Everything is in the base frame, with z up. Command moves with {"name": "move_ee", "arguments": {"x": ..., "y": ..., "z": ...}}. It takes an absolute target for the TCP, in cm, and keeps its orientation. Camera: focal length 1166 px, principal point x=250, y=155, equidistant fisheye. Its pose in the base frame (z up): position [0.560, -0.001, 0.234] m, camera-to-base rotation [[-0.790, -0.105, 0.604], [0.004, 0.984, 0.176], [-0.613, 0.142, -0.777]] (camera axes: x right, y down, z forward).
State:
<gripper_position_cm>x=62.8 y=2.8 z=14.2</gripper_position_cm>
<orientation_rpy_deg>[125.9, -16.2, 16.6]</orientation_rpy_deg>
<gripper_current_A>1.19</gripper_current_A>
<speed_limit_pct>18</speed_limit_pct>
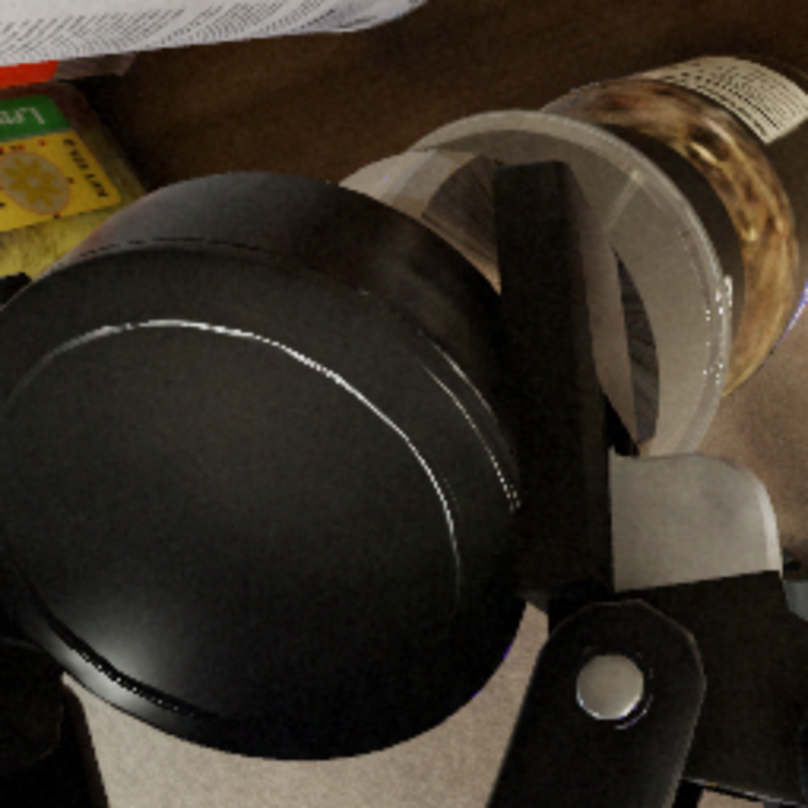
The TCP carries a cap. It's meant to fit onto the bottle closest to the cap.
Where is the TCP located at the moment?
x=62.8 y=2.8 z=14.2
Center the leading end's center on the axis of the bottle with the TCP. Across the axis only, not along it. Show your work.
Now at x=62.8 y=2.8 z=14.2
Move by x=-0.6 y=-0.1 z=0.0
x: 62.8 - 0.6 = 62.2
y: 2.8 - 0.1 = 2.7
z: 14.2 + 0.0 = 14.2
=> {"name": "move_ee", "arguments": {"x": 62.2, "y": 2.7, "z": 14.2}}
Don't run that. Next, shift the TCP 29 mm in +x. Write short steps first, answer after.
Now at x=62.8 y=2.8 z=14.2
Move by x=2.9 y=0.0 z=0.0
x: 62.8 + 2.9 = 65.7
y: 2.8 + 0.0 = 2.8
z: 14.2 + 0.0 = 14.2
=> {"name": "move_ee", "arguments": {"x": 65.7, "y": 2.8, "z": 14.2}}
